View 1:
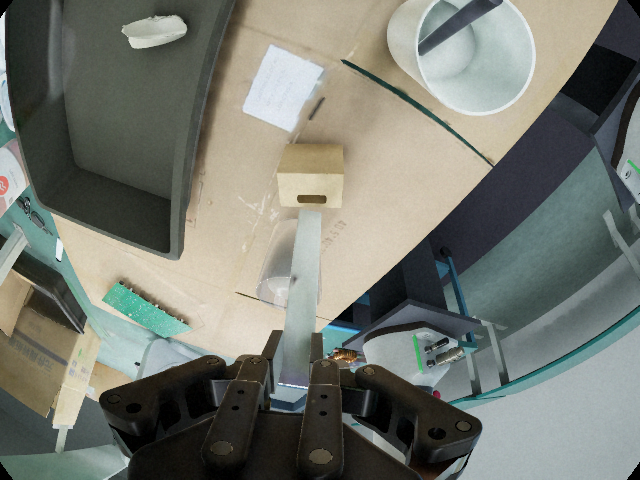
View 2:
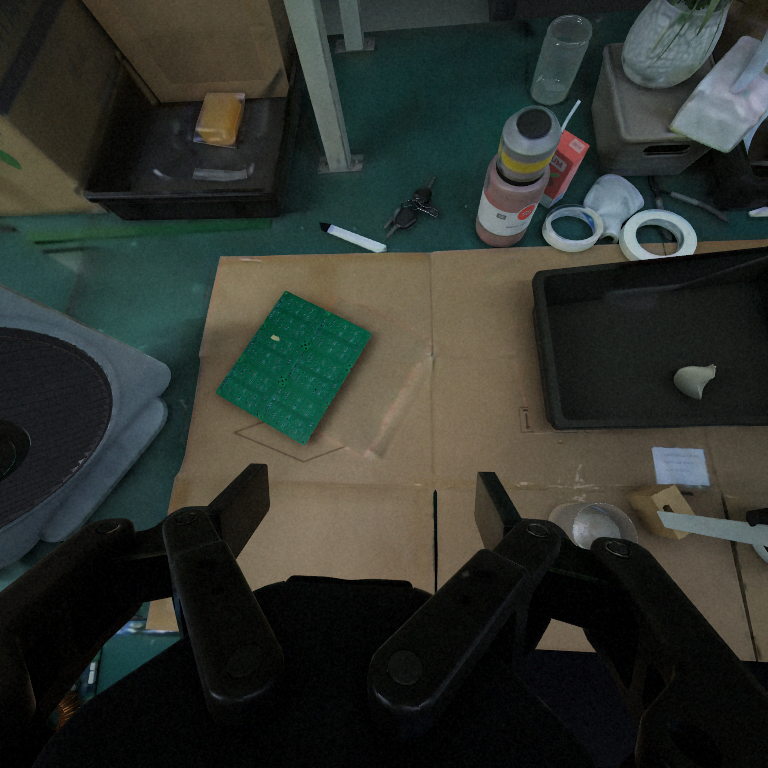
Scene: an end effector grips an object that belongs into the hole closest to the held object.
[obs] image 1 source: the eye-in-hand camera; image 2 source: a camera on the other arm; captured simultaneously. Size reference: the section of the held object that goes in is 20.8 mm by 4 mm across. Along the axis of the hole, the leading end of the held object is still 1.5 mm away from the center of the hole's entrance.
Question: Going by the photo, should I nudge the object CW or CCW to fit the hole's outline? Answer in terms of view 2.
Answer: Nudge it 7° CCW.
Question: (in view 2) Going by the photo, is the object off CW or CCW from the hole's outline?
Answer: It's off 7° CW.
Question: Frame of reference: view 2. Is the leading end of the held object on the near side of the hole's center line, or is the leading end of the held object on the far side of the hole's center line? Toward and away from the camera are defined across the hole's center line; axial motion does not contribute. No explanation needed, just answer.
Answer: near side
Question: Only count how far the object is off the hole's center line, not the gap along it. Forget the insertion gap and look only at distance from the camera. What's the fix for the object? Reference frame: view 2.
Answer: Move it away from the camera.
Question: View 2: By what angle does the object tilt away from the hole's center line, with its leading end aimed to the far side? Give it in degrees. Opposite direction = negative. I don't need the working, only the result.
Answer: +1
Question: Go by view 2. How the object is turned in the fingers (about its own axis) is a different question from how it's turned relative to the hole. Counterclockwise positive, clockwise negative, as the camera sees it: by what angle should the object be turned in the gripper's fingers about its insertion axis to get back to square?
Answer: 6°
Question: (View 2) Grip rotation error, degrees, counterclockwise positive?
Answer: -6°
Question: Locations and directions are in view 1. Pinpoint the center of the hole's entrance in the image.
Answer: (311, 199)
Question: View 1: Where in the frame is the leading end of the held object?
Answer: (310, 212)
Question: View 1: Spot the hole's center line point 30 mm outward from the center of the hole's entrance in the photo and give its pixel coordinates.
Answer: (309, 222)
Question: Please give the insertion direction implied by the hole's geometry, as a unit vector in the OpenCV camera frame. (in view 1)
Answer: [0.04, -0.72, 0.69]
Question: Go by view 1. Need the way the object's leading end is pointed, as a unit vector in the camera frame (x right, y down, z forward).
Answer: [0.05, -0.74, 0.68]
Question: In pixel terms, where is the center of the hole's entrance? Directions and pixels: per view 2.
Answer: (671, 515)
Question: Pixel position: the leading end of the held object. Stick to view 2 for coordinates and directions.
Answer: (662, 519)
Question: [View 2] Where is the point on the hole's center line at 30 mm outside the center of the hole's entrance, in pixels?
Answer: (689, 517)
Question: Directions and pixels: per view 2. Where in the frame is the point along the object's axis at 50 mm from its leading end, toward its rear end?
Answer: (691, 523)
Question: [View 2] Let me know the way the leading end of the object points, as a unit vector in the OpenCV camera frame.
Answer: [0.10, 0.27, 0.96]
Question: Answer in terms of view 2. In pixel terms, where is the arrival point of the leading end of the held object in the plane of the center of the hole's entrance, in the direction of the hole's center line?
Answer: (661, 518)
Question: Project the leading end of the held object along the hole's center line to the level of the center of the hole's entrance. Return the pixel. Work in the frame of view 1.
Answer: (310, 211)
